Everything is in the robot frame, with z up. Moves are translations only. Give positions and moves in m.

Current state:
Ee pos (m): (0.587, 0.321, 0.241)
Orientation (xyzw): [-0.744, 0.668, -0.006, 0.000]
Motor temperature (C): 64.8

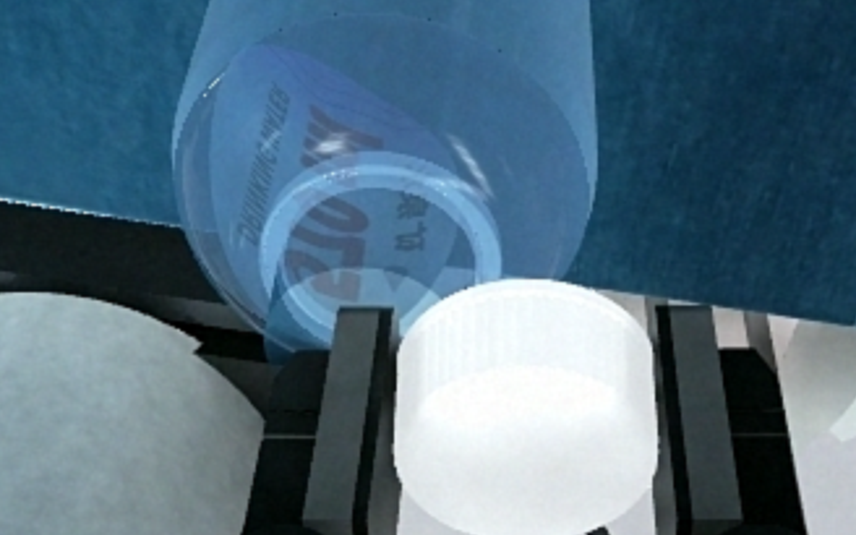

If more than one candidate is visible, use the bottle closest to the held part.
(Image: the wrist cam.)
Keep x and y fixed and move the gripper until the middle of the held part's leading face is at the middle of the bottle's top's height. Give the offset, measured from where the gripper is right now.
(0.000, 0.000, -0.017)
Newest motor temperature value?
64.8 C
